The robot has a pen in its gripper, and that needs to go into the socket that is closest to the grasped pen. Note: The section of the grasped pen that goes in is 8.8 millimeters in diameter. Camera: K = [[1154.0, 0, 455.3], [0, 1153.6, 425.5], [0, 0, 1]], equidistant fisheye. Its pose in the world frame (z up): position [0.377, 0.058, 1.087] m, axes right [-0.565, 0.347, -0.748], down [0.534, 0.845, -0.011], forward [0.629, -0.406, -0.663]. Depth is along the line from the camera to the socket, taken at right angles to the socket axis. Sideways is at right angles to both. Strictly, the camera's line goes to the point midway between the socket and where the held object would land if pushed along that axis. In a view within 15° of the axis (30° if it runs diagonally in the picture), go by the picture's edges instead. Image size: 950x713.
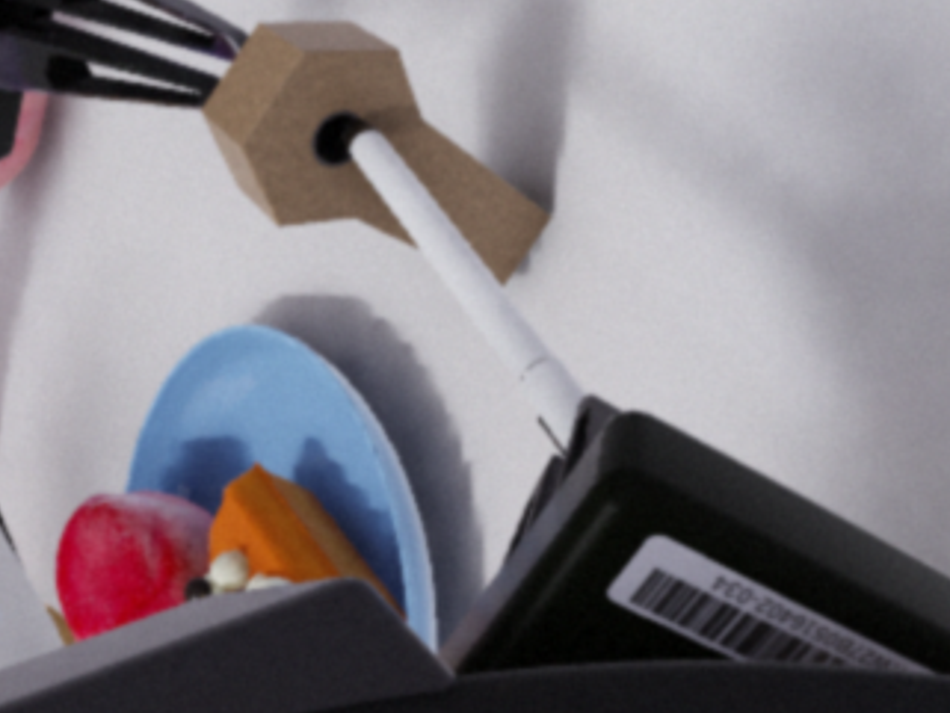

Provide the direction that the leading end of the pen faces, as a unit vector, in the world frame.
[0.26, -0.97, -0.05]
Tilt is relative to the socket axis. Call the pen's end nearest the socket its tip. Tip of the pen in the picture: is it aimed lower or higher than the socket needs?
higher
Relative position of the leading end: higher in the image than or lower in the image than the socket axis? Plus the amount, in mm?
higher, 4.3 mm
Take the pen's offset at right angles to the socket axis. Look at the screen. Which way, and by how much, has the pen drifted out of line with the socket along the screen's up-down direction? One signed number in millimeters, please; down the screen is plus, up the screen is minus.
-4.3 mm
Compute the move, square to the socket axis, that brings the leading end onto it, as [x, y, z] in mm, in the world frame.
[3.4, 1.6, 2.2]
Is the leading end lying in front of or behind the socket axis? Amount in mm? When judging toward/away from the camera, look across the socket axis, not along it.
behind, 0.8 mm
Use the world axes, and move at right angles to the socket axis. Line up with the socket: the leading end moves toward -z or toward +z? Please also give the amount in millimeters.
+z, 2.2 mm
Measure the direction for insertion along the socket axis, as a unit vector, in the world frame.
[0.42, -0.91, 0.00]
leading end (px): [352, 127]
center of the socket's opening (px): [338, 139]
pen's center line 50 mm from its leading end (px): [444, 246]
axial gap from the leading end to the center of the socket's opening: 0.4 mm
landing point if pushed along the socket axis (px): [351, 126]
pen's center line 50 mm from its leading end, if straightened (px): [469, 214]
